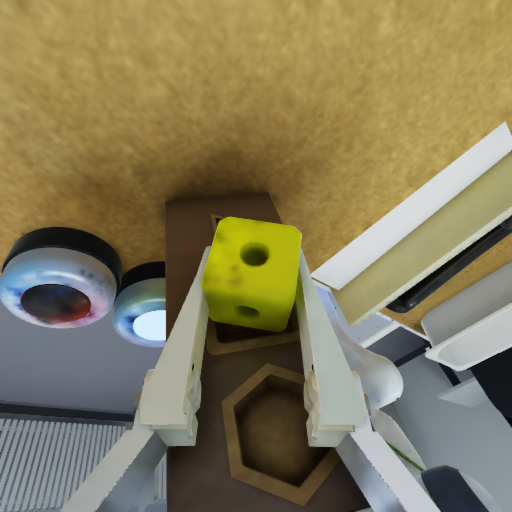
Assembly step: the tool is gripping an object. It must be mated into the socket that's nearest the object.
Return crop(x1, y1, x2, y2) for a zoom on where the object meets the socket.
crop(190, 230, 360, 400)
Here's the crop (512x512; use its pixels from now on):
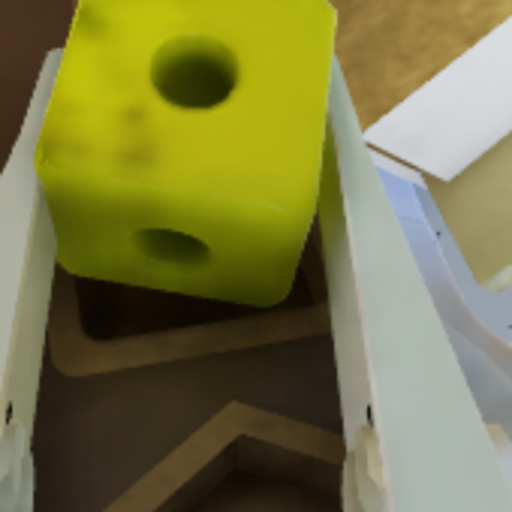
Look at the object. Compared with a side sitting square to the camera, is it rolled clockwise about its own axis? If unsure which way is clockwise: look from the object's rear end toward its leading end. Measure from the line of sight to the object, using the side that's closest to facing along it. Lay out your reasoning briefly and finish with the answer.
Across its leading end, its midline runs from [82, 174] to [295, 210]
Square to the camera, that would run from [79, 186] to [295, 197]
So it's rolled about 7° clockwise
Final answer: Yes
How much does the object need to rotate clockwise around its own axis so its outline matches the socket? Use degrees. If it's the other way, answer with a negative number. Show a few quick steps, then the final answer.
Across its leading end, its midline runs from [82, 174] to [295, 210]
Matched to the socket, that would run from [80, 210] to [292, 174]
So it's rolled about 21° clockwise
Final answer: -21
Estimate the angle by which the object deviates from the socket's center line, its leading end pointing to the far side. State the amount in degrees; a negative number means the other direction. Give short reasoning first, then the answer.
If it were straight, the object would be seen about 39° from end-on
It's seen about 27° from end-on
Its rear end leans 39 - 27 = 12° to the near side, so its leading end points to the far side
Final answer: 12
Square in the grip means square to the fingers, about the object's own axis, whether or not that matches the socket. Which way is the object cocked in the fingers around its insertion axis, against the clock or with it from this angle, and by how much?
With the clock, 9°
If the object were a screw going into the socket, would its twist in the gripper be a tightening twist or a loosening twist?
It would be a tightening twist of 9 degrees.
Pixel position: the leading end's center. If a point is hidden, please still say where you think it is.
[187, 192]
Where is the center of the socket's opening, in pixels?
[187, 220]
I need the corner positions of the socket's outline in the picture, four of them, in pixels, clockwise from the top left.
[56, 149], [269, 121], [336, 302], [83, 344]
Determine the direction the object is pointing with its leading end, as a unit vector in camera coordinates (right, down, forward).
[-0.03, 0.55, 0.83]
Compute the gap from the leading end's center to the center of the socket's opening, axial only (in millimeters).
6.9 mm
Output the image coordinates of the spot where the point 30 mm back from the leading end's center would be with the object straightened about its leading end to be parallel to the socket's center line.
[194, 50]
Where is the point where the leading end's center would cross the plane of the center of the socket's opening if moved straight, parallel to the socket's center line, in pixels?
[186, 219]
